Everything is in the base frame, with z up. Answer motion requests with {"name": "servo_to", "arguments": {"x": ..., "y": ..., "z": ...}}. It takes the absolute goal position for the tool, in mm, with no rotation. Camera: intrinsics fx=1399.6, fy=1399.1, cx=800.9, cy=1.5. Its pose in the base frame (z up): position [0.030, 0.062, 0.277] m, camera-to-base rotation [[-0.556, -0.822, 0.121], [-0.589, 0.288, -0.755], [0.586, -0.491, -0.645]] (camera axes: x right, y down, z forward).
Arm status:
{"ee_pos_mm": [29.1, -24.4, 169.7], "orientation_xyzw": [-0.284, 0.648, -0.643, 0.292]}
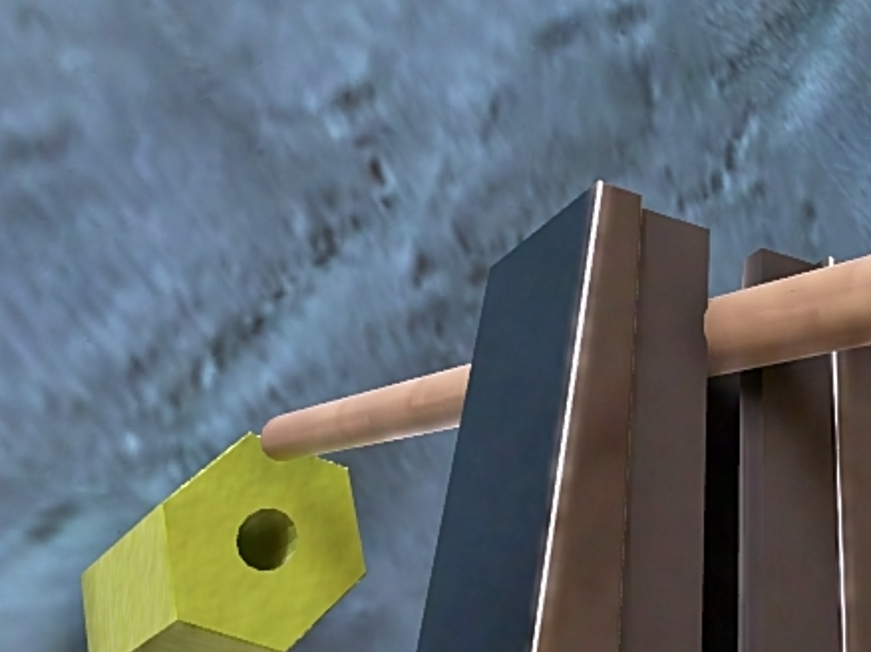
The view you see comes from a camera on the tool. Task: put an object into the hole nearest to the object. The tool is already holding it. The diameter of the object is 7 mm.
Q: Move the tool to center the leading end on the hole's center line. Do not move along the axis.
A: {"name": "servo_to", "arguments": {"x": 17.4, "y": -17.6, "z": 169.7}}

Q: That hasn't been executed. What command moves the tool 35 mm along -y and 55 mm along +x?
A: {"name": "servo_to", "arguments": {"x": 84.1, "y": -59.4, "z": 169.7}}

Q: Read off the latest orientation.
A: [-0.284, 0.648, -0.643, 0.292]
